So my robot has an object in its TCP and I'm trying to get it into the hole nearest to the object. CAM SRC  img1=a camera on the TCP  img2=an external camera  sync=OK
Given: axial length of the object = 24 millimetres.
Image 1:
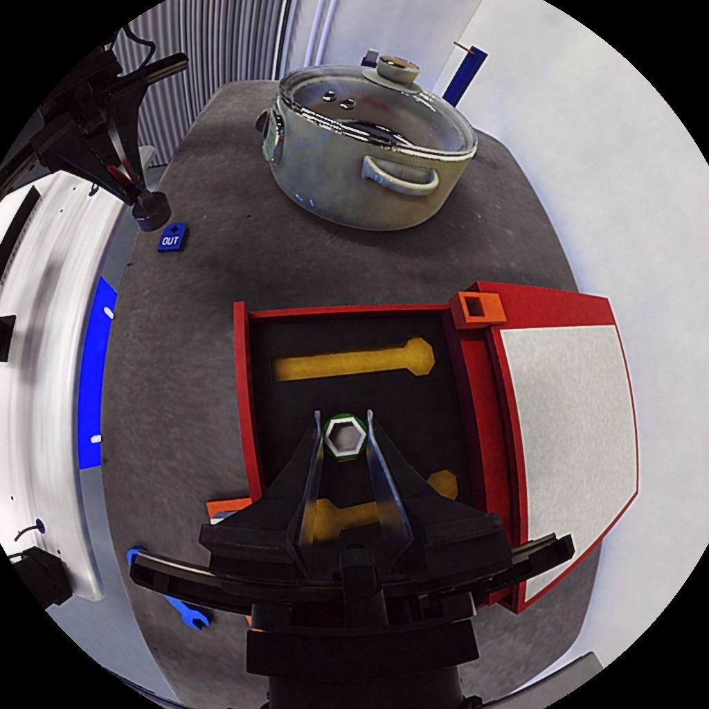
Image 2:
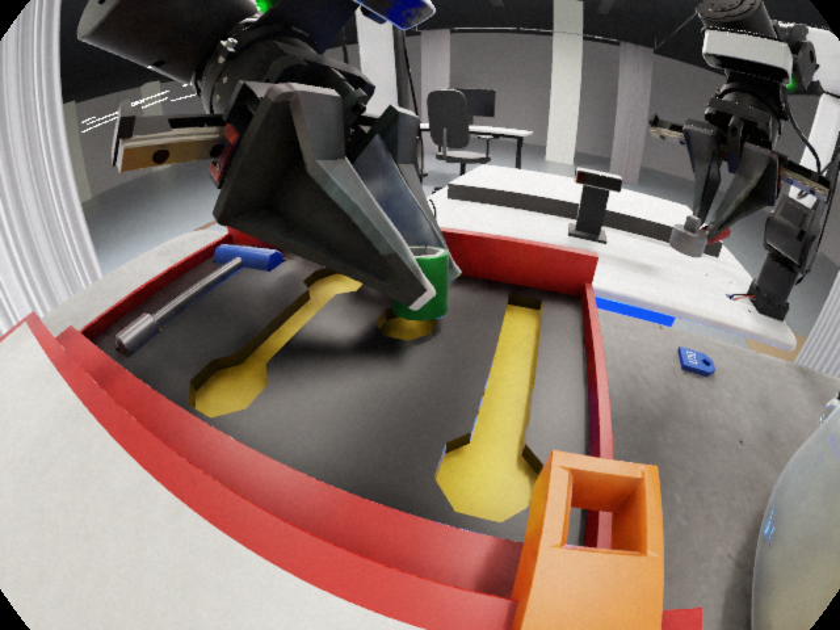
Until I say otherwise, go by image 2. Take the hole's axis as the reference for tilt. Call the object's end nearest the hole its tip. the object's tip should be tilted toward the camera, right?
no

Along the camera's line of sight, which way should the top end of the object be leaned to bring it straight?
Toward the camera

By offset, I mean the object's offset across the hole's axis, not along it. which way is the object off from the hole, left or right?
right

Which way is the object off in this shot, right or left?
It's off to the right.
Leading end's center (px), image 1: (342, 431)
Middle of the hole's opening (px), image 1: (344, 440)
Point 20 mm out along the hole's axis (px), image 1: (352, 441)
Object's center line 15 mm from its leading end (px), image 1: (343, 434)
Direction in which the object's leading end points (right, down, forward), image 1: [-0.08, 0.17, 0.98]
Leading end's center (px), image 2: (420, 309)
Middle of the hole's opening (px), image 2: (406, 320)
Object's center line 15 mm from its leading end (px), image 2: (420, 274)
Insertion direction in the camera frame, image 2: [0.00, 0.83, 0.56]
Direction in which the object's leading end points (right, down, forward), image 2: [0.00, 0.92, 0.40]
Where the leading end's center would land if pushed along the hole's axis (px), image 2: (420, 321)
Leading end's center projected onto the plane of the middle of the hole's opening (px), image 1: (340, 431)

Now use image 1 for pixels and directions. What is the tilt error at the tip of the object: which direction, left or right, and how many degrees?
Right, 9°

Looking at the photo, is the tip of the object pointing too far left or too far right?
It's pointing too far right.

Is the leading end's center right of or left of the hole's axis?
Left

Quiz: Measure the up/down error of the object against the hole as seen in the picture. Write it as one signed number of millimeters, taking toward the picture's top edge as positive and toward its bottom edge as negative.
+5 mm

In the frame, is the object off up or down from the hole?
up
